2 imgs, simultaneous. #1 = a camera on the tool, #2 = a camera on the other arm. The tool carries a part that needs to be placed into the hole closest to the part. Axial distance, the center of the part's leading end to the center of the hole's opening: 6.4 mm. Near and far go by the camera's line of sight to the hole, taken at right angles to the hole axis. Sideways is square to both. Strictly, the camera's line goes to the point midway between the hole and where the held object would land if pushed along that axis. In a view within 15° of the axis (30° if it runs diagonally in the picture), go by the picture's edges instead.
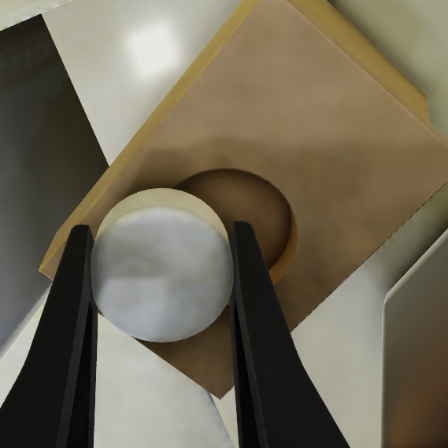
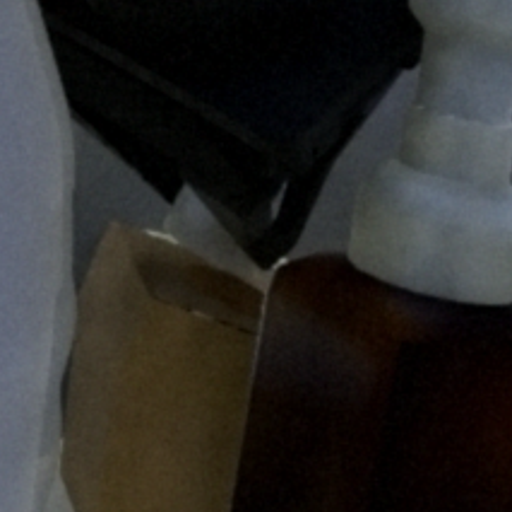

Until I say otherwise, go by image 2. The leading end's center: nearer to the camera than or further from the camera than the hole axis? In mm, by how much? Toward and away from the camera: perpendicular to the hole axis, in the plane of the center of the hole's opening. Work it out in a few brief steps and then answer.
Image 2: leading end at [209, 250], hole at [237, 294]
Image 1: leading end at [161, 254], hole at [222, 239]
Let g be the gap along the axis, d the offset away from image 2's camera, and s the offset to the right in image 2
s ≈ -12.8 mm
In image 2 it looks 7.5 mm out along the axis: 0.97 g + 0.26 d = 7.5
In image 1 it looks 1.3 mm out along the axis: 0.38 g - 0.88 d - 0.29 s = 1.3
Solving: g = 6.3 mm, d = 5.4 mm
Answer: 5.4 mm further
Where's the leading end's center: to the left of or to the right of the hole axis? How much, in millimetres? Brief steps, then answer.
Leading end at [209, 250], hole at [237, 294]
Gap along the axis ≈ 6.4 mm
Pushed straight in, it lands at [200, 269]
Its miss has a component of 44.7 px to the left
Scale that way ≈ 3.49 px/mm
Offset = 44.7 / 3.49 = 12.8 mm
Answer: 12.8 mm left
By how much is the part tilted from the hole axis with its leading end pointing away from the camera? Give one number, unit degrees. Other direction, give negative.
-4
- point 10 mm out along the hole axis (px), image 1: [225, 256]
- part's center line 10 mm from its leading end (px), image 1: [161, 269]
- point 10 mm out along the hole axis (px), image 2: [252, 264]
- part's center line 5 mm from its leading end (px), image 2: [217, 235]
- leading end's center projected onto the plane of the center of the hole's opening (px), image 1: [162, 243]
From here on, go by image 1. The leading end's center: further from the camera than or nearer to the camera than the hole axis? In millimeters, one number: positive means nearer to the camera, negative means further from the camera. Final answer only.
-0.5
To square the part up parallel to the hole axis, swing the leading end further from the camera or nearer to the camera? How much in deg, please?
5° nearer
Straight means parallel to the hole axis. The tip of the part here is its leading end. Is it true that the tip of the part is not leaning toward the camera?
Yes
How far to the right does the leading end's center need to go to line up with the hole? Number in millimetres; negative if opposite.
13.9
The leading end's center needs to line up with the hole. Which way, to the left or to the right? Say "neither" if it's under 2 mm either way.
right
